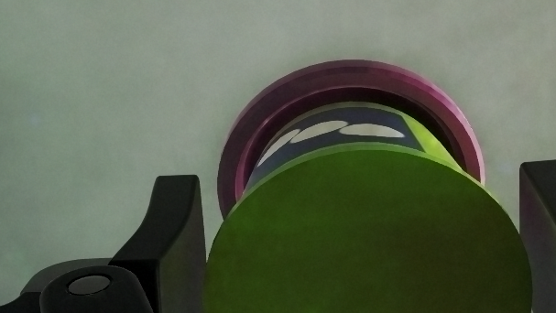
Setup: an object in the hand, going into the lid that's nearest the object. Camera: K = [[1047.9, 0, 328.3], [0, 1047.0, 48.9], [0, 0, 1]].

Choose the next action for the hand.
Swing the object's back end 5° away from the viewer, pivoting on its leading end. Then guide it straight in.
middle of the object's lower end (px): (352, 190)
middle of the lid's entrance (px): (351, 188)
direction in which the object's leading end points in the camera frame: [0.01, -0.21, 0.98]
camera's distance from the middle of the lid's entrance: 20.1 cm
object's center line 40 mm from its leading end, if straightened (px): (361, 301)
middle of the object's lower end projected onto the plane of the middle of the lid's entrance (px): (352, 184)
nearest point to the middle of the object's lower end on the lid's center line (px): (351, 194)
